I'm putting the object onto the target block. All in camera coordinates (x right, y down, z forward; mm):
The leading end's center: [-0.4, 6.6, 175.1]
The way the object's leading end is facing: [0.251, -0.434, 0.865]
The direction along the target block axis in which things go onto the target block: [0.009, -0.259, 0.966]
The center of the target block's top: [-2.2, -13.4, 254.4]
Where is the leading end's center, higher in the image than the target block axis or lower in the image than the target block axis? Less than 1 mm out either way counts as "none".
higher

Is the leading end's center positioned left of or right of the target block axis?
right

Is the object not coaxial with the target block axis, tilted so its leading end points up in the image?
yes

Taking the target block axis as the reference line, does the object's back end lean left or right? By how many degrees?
14° left
